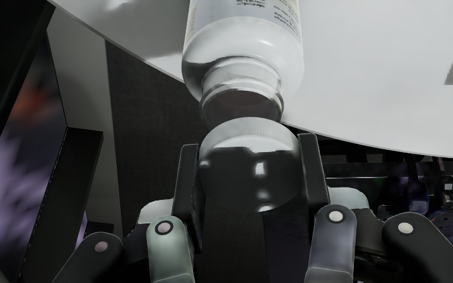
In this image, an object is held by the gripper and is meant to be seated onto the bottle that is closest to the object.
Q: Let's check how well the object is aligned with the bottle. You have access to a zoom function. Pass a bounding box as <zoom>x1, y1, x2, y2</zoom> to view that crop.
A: <zoom>150, 10, 370, 230</zoom>
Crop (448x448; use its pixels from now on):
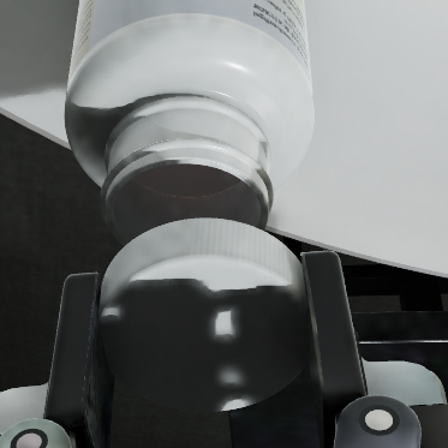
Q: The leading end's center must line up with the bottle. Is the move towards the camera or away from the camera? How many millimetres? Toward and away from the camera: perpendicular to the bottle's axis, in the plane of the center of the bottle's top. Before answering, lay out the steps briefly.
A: Leading end at (204, 300), bottle at (186, 216)
Gap along the axis ≈ 24.3 mm
Pushed straight on, it lands at (205, 206)
Its miss has a component of 10.3 px towards the camera
Scale that way ≈ 3.16 px/mm
Offset = 10.3 / 3.16 = 3.3 mm
Final answer: 3.3 mm away
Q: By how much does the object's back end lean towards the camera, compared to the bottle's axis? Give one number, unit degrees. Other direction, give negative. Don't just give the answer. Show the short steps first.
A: Leading end at (204, 300)
10 mm back along its center line: (205, 337)
If it were straight, that would be at (204, 344)
The difference has a component of 6.1 px towards the camera
At about 3.0 px/mm, that's 6.1 / 3.0 = 2.0 mm
Its back end leans asin(2.0 / 10) = 12° that way, so its leading end points away from the camera
Final answer: 12
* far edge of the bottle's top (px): (186, 267)
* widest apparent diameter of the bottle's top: 164 px
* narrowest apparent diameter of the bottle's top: 108 px
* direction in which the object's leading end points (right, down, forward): [0.04, -0.64, 0.76]
